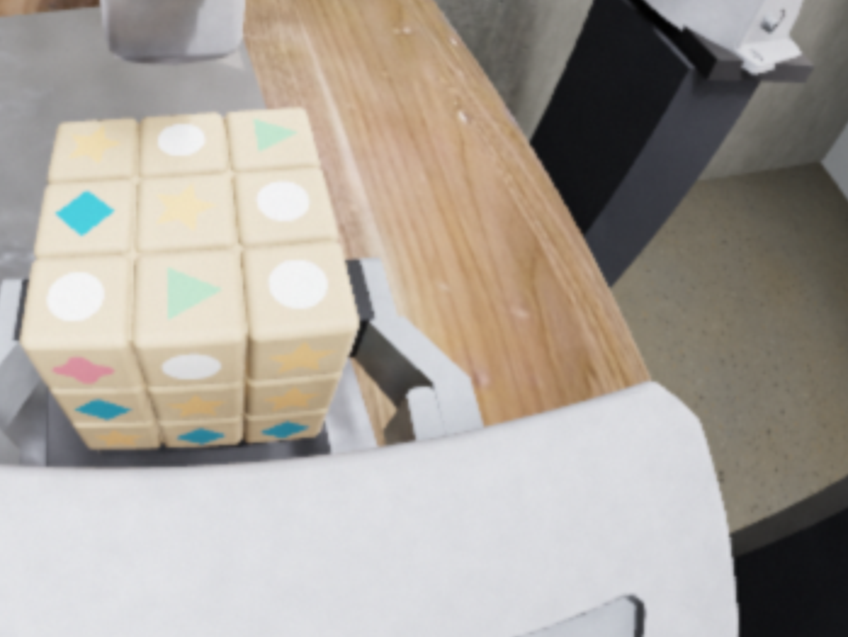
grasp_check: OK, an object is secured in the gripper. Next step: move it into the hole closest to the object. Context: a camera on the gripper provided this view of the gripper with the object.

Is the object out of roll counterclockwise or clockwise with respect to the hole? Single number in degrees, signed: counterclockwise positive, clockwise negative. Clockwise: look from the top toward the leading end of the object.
-3
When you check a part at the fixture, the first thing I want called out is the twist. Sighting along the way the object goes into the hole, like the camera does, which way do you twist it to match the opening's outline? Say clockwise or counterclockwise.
counterclockwise
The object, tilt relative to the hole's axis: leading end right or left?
Right
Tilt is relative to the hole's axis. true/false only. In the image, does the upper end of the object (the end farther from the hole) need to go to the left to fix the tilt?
false
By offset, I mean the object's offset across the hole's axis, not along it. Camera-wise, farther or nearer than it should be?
Nearer
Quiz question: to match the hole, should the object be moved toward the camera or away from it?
Away from it
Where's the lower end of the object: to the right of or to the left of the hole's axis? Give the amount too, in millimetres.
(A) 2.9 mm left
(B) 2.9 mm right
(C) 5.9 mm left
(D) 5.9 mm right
B
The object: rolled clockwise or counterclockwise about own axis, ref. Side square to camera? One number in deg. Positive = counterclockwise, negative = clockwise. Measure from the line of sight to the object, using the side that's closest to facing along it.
-3
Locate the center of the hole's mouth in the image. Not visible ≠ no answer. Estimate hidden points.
[187, 364]
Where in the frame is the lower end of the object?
[198, 347]
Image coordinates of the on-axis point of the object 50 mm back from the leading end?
[185, 228]
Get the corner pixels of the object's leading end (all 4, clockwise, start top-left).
[98, 266], [289, 255], [319, 437], [87, 450]
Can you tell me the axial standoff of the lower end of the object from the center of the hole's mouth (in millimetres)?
34.7 mm
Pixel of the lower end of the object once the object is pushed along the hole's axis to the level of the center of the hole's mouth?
[196, 395]
